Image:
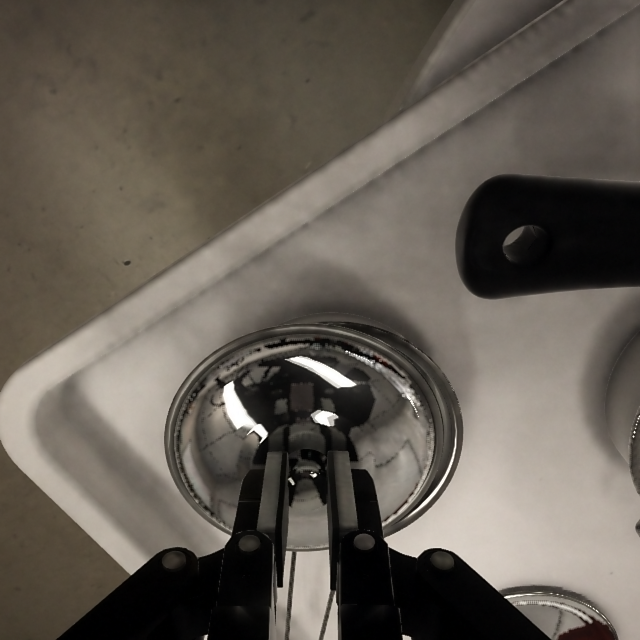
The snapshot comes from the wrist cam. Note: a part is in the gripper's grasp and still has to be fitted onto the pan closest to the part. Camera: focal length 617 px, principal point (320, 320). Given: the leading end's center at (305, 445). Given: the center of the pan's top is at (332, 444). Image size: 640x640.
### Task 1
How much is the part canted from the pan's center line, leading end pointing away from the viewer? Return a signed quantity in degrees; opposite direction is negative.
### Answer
-4.3
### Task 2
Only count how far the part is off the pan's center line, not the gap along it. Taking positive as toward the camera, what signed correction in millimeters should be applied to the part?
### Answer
-10 mm
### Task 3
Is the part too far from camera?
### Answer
No
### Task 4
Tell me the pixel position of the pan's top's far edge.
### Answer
(336, 549)
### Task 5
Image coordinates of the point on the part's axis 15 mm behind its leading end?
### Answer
(306, 474)
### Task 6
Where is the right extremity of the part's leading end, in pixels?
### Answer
(443, 437)
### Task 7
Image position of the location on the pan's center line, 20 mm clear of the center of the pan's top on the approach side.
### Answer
(334, 476)
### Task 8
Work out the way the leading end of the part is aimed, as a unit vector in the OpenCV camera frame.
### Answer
[-0.04, -0.44, 0.90]
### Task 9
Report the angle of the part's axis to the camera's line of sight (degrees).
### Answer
37.3
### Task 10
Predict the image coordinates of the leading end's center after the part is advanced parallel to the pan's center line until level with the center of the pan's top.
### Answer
(305, 422)
